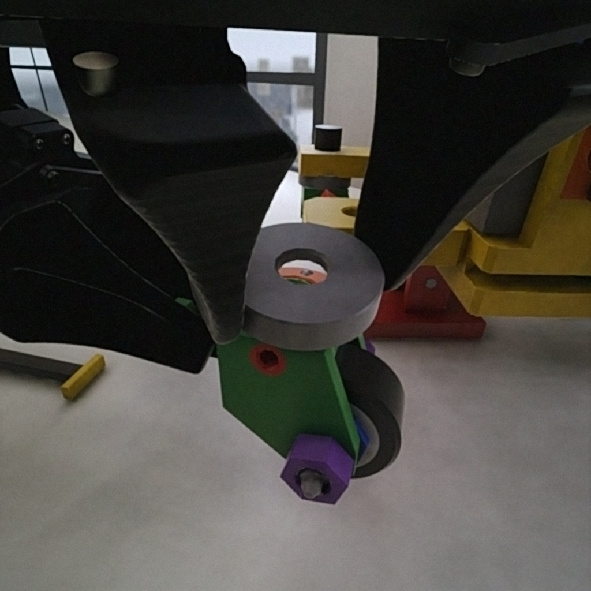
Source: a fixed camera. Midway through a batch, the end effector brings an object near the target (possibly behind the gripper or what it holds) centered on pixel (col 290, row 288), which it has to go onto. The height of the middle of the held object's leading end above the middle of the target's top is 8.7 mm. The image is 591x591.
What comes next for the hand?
Tilt the object's upper end 2° left and 13° away from the camera, pivoting on its leading end. Shift the object 4 mm left and 18 mm away from the camera. Then push it straight on.
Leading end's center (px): x=301, y=292
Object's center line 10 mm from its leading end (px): x=303, y=266
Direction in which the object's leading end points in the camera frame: [-0.06, 0.73, 0.68]
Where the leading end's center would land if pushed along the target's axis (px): x=300, y=316
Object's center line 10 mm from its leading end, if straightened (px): x=302, y=262
